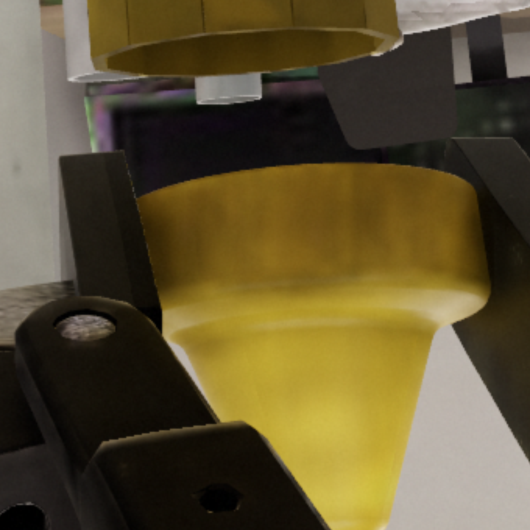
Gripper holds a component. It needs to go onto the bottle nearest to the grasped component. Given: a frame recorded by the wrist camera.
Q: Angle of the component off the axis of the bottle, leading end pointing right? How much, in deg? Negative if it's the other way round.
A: -1
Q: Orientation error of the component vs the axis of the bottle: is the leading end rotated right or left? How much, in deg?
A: Left, 1 deg
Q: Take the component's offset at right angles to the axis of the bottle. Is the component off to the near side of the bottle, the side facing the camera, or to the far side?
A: far
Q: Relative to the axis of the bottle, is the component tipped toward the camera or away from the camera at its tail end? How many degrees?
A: Toward, 10 deg
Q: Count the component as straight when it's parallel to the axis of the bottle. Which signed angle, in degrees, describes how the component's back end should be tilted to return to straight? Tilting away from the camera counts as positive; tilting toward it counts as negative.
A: +10°
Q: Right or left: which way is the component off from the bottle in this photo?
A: It's off to the right.
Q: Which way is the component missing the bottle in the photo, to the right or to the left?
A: It's missing it to the right.
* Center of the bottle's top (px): (241, 55)
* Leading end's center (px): (293, 208)
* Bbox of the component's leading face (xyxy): [117, 161, 475, 246]
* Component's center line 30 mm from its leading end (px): (324, 502)
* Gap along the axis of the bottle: 16.0 mm
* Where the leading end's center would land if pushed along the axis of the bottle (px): (279, 62)
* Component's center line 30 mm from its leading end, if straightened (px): (320, 500)
